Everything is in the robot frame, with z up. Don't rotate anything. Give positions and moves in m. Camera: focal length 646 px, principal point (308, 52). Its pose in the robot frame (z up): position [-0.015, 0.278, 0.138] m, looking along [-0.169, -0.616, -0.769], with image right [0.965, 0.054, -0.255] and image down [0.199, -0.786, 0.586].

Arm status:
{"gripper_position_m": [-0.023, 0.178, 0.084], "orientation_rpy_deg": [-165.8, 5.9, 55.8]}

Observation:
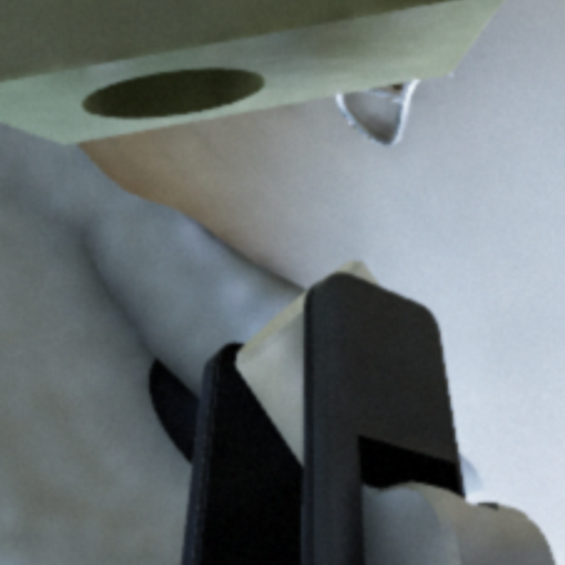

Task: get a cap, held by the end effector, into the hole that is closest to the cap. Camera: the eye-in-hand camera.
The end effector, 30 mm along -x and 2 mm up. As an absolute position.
[-0.053, 0.178, 0.086]
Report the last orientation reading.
[-165.8, 5.9, 55.8]
